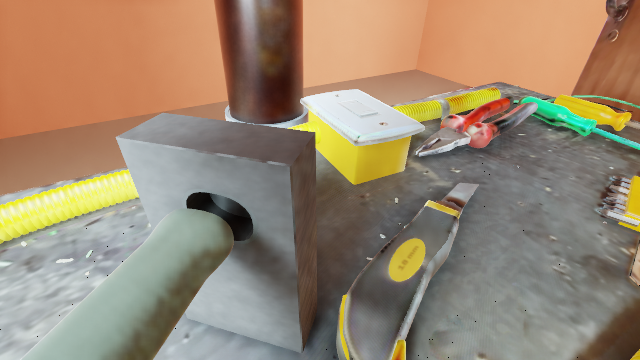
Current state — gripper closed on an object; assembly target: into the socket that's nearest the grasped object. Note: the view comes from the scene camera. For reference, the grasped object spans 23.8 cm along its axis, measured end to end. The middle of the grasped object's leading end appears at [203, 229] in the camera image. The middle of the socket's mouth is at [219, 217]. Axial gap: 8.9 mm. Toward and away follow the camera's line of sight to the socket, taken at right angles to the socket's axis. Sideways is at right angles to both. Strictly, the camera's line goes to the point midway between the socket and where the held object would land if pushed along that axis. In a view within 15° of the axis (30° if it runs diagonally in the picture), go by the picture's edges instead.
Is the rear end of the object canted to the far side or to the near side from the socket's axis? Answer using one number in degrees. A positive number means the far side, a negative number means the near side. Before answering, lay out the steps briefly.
Leading end at [203, 229]
30 mm back along its center line: [147, 294]
If it were straight, that would be at [142, 298]
The difference has a component of 5.5 px to the near side
At about 1.54 px/mm, that's 5.5 / 1.54 = 3.6 mm
Its rear end leans asin(3.6 / 30) = 7° that way, so its leading end points to the far side
Final answer: -7
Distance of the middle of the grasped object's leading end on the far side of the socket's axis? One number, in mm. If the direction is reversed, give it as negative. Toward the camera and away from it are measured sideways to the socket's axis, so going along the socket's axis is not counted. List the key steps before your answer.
Leading end at [203, 229], socket at [219, 217]
Gap along the axis ≈ 8.9 mm
Pushed straight in, it lands at [216, 214]
Its miss has a component of 0.7 px to the near side
Scale that way ≈ 1.65 px/mm
Offset = 0.7 / 1.65 = 0.4 mm
Final answer: -0.4
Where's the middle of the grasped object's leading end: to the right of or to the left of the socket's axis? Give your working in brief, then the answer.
Leading end at [203, 229], socket at [219, 217]
Gap along the axis ≈ 8.9 mm
Pushed straight in, it lands at [216, 214]
Its miss has a component of 3.9 px left
Scale that way ≈ 2.63 px/mm
Offset = 3.9 / 2.63 = 1.5 mm
Final answer: left
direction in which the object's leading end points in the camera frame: [0.20, -0.47, 0.86]
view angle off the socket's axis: 52°
